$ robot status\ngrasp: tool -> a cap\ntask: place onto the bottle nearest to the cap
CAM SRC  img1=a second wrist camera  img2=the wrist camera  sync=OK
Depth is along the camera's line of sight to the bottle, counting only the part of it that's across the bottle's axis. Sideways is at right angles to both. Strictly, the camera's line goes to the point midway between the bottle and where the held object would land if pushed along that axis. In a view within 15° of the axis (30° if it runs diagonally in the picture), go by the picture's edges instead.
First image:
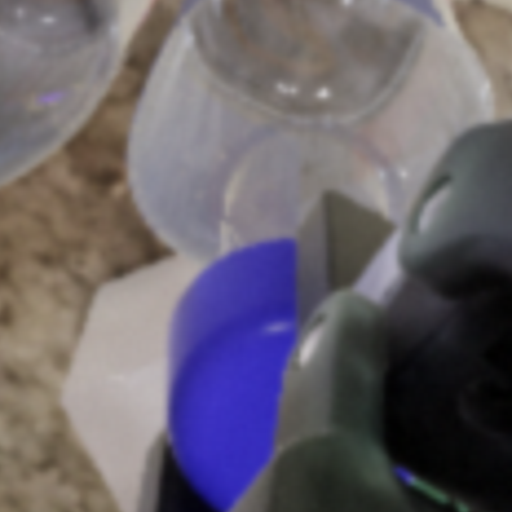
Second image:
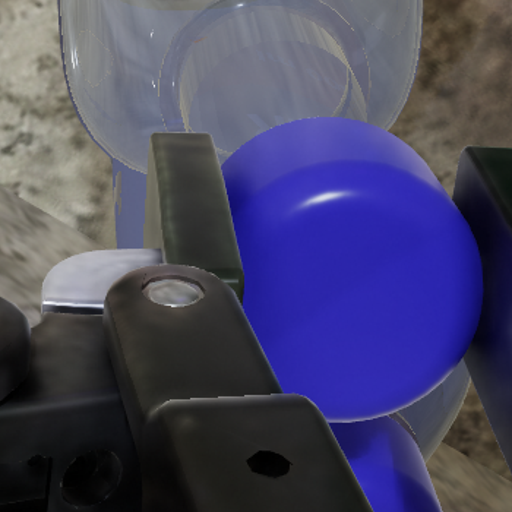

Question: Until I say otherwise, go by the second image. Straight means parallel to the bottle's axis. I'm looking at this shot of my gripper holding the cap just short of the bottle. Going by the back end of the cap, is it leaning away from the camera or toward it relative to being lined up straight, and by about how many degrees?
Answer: Toward the camera, 6°
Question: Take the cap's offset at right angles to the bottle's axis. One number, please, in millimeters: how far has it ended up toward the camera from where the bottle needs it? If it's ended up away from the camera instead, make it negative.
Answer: -2 mm
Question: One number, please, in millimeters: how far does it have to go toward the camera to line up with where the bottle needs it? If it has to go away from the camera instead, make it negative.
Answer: +2 mm
